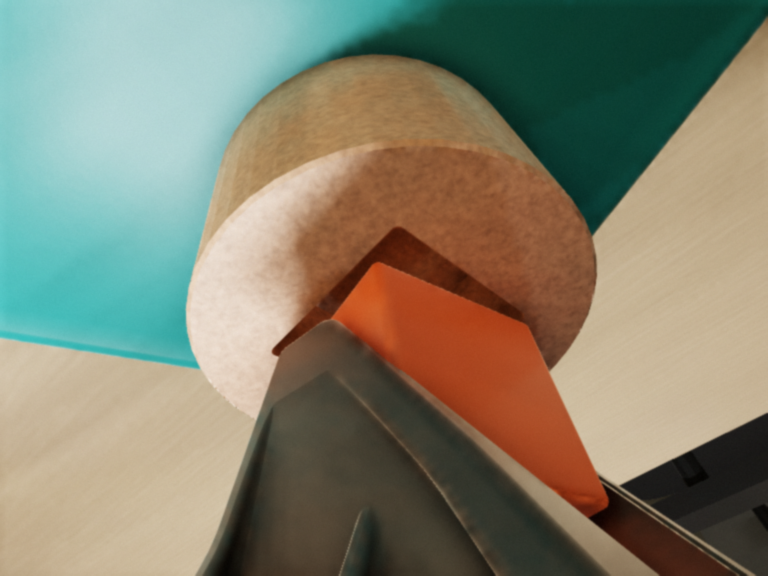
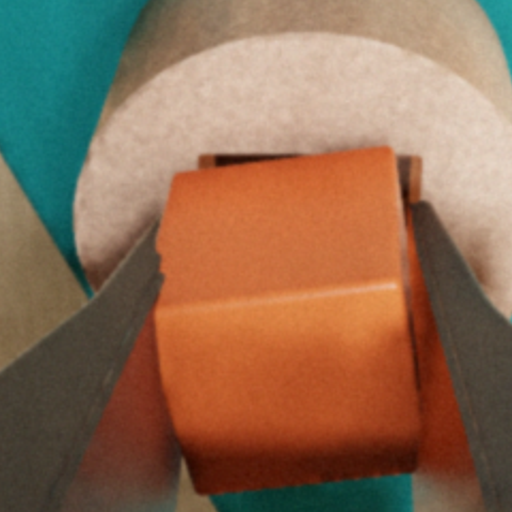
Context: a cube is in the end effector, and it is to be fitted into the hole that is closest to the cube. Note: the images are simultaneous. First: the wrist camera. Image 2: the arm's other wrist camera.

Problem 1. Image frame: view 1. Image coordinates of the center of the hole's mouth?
[400, 333]

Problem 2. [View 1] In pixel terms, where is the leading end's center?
[401, 353]

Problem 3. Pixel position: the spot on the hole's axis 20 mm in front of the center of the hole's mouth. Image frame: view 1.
[424, 441]

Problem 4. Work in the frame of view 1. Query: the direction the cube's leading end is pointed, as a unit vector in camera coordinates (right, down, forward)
[-0.12, -0.67, 0.73]

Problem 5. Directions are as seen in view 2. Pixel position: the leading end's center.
[301, 247]

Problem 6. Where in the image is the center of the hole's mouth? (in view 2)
[311, 245]

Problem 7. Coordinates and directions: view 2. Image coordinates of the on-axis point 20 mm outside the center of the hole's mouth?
[308, 343]

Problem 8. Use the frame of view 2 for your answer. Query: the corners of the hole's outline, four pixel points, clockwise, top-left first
[196, 153], [423, 154], [412, 325], [210, 326]

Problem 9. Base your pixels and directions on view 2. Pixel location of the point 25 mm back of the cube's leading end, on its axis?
[293, 372]

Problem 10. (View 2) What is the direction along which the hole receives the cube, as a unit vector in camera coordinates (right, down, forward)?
[-0.03, -0.56, 0.83]

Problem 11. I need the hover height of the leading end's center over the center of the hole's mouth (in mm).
2.5 mm

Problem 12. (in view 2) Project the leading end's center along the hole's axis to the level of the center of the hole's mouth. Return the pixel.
[301, 236]

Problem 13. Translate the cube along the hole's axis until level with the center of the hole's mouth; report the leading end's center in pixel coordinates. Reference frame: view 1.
[399, 342]

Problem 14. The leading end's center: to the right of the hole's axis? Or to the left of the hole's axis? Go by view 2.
Left

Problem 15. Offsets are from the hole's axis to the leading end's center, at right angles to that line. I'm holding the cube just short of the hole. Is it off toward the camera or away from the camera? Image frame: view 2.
It's off toward the camera.

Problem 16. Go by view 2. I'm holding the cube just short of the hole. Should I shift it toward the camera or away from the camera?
I should shift it away from the camera.

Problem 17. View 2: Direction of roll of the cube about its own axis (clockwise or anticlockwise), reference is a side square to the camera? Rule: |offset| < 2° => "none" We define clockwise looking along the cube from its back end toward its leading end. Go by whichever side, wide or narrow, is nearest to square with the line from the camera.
Anticlockwise

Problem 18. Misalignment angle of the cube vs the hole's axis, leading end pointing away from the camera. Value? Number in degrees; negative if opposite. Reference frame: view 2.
2.1

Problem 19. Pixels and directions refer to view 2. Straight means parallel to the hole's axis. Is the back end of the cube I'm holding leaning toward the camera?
Yes.

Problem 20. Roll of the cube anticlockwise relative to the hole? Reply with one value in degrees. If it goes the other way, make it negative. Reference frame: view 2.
9.3

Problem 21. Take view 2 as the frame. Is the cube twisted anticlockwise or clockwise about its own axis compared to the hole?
Anticlockwise

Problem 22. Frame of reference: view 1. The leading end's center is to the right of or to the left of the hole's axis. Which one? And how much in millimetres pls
Left, 0.4 mm

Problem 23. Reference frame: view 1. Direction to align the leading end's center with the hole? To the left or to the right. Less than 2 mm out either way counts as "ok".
ok
